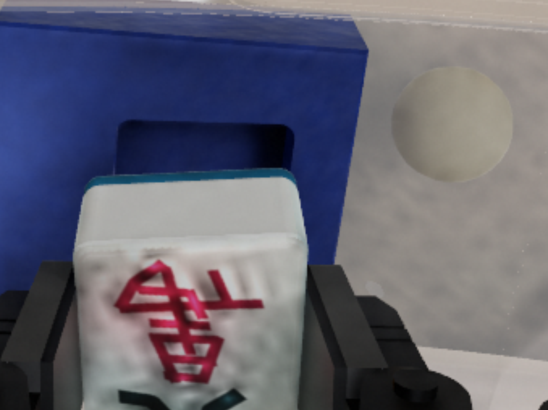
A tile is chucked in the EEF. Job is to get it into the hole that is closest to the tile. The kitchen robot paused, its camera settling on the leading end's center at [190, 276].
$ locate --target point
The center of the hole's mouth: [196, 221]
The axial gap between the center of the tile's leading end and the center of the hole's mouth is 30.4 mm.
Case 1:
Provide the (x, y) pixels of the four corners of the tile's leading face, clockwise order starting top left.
[83, 165], [296, 165], [285, 375], [96, 373]
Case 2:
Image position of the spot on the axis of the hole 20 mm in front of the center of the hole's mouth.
[197, 277]
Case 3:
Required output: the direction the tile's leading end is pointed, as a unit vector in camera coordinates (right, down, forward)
[0.03, -0.45, 0.89]
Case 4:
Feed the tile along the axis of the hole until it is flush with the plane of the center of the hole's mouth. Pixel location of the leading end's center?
[189, 189]
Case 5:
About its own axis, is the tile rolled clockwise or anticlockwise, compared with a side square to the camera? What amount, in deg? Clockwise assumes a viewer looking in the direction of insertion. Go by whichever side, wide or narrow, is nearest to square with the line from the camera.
0 degrees
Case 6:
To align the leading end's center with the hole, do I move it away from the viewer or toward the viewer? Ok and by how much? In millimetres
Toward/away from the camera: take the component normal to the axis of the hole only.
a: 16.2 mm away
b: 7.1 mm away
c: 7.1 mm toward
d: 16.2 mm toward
b
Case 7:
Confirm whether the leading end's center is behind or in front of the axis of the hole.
in front
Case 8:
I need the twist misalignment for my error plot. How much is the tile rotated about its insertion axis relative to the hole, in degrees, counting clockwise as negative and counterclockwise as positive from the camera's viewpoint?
5°
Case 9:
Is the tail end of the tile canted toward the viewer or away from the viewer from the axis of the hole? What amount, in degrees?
6 degrees away
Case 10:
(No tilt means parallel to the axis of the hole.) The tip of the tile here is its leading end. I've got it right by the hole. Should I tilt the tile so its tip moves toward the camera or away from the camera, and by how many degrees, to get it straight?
Tip away from the camera, 6°
